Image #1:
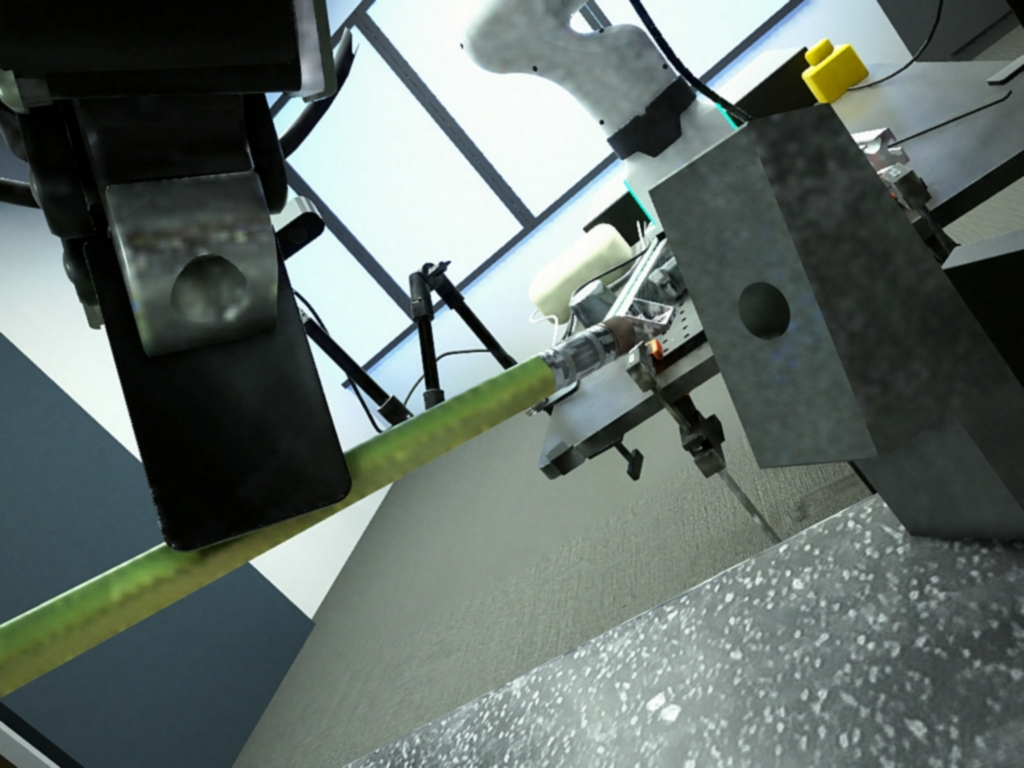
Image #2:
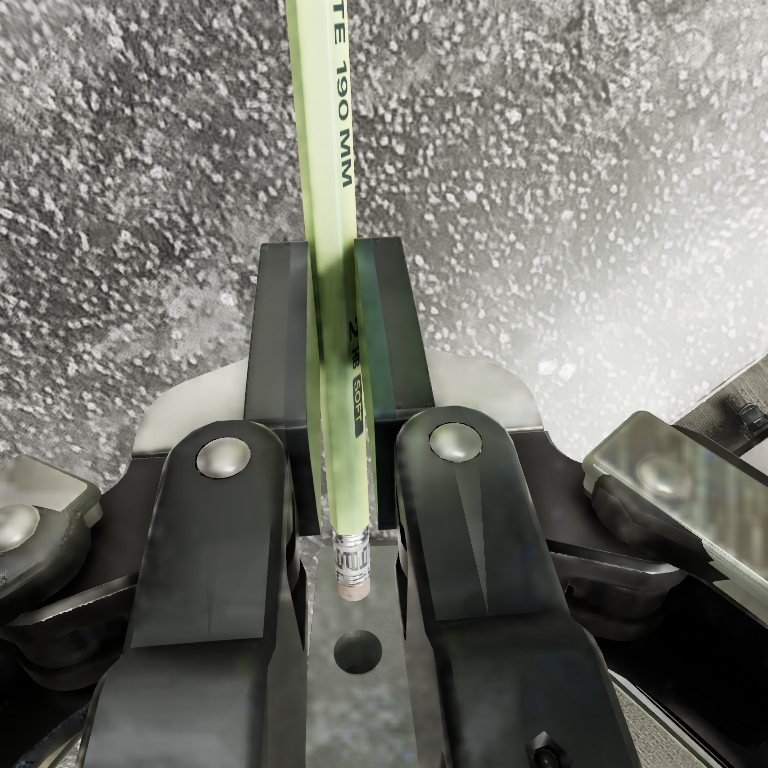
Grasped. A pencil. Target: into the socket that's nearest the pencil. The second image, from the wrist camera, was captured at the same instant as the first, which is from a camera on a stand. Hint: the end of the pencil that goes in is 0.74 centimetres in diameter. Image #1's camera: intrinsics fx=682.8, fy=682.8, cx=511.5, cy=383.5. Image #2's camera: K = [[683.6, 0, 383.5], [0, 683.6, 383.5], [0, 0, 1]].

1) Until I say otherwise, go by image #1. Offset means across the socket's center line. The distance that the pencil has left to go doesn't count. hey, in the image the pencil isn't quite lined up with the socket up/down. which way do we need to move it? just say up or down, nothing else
down
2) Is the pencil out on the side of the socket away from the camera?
Yes
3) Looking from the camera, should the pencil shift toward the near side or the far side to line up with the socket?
Near side
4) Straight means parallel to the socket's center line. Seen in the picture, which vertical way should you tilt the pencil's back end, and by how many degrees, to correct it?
Up, 4.4°
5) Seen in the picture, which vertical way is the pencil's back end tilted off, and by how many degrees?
Down, 4.4°
